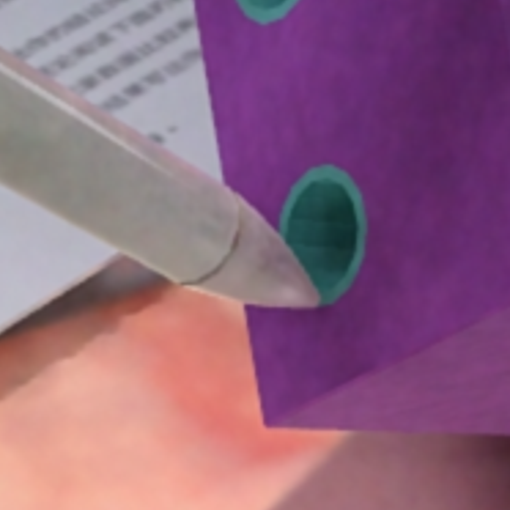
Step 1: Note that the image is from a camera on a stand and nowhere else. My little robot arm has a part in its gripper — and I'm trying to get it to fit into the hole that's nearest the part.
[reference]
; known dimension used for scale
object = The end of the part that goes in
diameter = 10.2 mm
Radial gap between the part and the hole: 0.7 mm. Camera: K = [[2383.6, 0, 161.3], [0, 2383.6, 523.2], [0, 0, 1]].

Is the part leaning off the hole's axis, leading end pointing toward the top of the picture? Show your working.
Leading end at (314, 300)
30 mm back along its center line: (112, 182)
If it were straight, that would be at (56, 283)
The difference has a component of 105.3 px toward the top of the picture
At about 11.18 px/mm, that's 105.3 / 11.18 = 9.4 mm
Its rear end leans asin(9.4 / 30) = 18° that way, so its leading end points toward the bottom of the picture
Final answer: No
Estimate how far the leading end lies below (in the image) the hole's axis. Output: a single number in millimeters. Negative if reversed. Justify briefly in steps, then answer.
Leading end at (314, 300), hole at (320, 235)
Gap along the axis ≈ 5.4 mm
Pushed straight in, it lands at (356, 303)
Its miss has a component of 64.8 px toward the bottom of the picture
Scale that way ≈ 10.02 px/mm
Offset = 64.8 / 10.02 = 6.5 mm
Final answer: +6.5
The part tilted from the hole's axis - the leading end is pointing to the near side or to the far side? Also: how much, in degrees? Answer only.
Far side, 10°
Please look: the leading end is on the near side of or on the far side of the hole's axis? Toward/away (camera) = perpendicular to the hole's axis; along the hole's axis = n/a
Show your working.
Leading end at (314, 300), hole at (320, 235)
Gap along the axis ≈ 5.4 mm
Pushed straight in, it lands at (356, 303)
Its miss has a component of 41.4 px to the near side
Scale that way ≈ 6.27 px/mm
Offset = 41.4 / 6.27 = 6.6 mm
Final answer: Near side
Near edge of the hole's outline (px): (357, 238)
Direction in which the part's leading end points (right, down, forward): [0.65, 0.29, 0.71]
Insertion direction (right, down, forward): [0.82, 0.00, 0.57]
